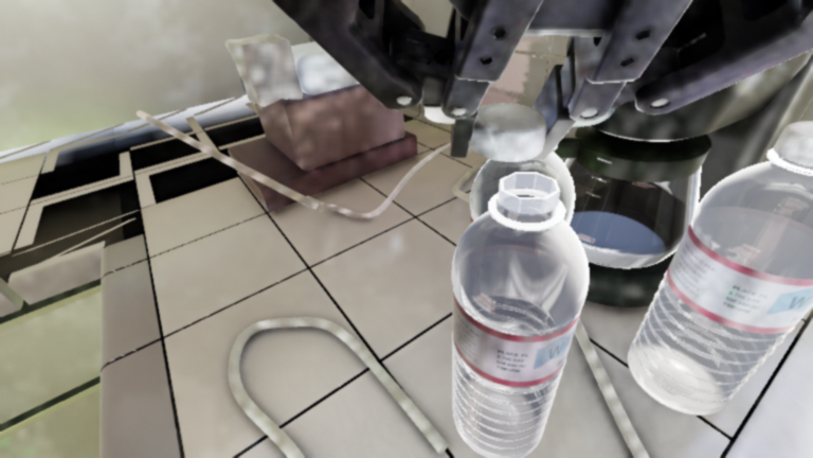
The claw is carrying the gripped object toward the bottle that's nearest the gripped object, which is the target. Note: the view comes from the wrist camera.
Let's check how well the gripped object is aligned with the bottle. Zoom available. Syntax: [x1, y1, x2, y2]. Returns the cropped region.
[390, 100, 580, 290]
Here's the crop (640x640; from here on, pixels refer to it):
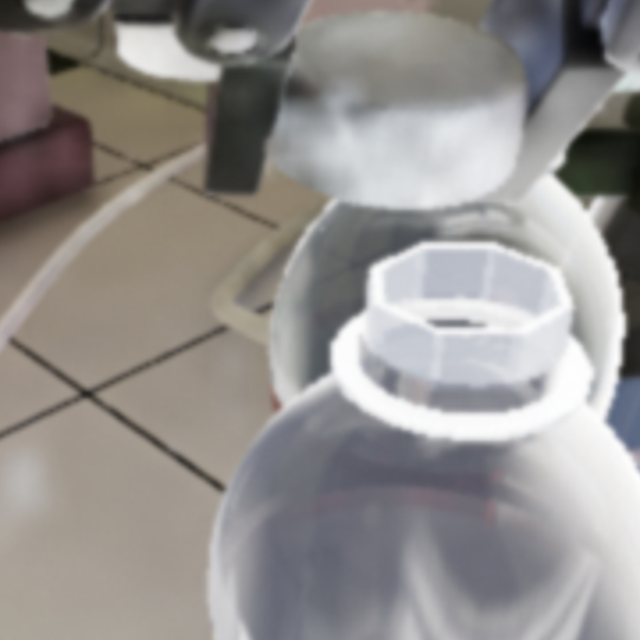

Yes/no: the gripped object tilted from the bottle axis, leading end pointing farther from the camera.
yes

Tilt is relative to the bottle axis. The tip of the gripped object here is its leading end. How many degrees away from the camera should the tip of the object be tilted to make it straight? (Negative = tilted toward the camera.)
-4°

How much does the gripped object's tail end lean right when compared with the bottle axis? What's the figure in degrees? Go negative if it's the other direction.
5

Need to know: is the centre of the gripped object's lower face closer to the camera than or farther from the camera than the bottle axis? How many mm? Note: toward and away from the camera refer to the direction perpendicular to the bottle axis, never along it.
5 mm farther

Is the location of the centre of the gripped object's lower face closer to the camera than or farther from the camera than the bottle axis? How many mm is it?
5 mm farther
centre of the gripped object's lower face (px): (384, 146)
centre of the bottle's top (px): (468, 285)
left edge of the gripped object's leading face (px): (261, 130)
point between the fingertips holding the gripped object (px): (360, 129)
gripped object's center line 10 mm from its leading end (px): (400, 68)
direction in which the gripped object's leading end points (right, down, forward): [0.01, 0.75, 0.67]
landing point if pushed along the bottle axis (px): (375, 258)
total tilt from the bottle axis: 7 degrees
